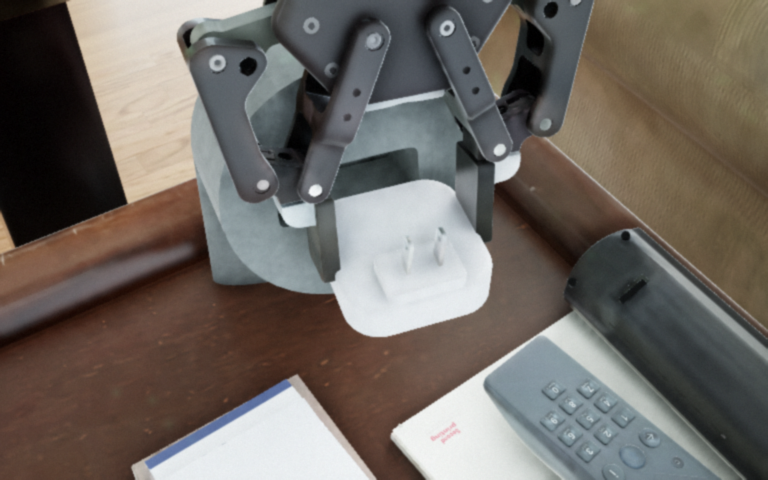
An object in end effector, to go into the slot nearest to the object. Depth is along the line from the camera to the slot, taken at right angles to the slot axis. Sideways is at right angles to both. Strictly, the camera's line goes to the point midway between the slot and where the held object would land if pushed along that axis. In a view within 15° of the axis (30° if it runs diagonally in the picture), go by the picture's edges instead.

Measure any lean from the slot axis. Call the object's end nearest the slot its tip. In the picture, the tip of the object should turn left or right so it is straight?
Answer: left
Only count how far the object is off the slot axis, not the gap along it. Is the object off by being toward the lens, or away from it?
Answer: Away from the lens, 14 mm.
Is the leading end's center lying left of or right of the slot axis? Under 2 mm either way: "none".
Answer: right
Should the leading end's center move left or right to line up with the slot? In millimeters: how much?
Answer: 6 mm left
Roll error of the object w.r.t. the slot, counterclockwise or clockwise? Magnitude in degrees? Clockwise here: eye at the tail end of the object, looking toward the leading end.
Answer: 0°
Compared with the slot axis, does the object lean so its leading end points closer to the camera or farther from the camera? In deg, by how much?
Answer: 10° closer
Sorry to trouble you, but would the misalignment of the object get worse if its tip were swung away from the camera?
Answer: No
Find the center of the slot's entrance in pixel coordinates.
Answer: [348, 186]
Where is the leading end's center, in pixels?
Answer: [378, 204]
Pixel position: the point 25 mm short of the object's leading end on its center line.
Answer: [399, 246]
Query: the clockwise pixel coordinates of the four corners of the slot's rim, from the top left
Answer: [272, 179], [418, 145], [419, 193], [279, 228]
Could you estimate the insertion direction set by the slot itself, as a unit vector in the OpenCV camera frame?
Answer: [-0.36, -0.52, 0.78]
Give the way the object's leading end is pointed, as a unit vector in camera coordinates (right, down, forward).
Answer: [-0.33, -0.68, 0.65]
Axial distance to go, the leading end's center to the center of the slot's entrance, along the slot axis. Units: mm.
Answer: 3 mm
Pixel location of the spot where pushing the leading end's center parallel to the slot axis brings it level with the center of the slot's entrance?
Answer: [375, 200]
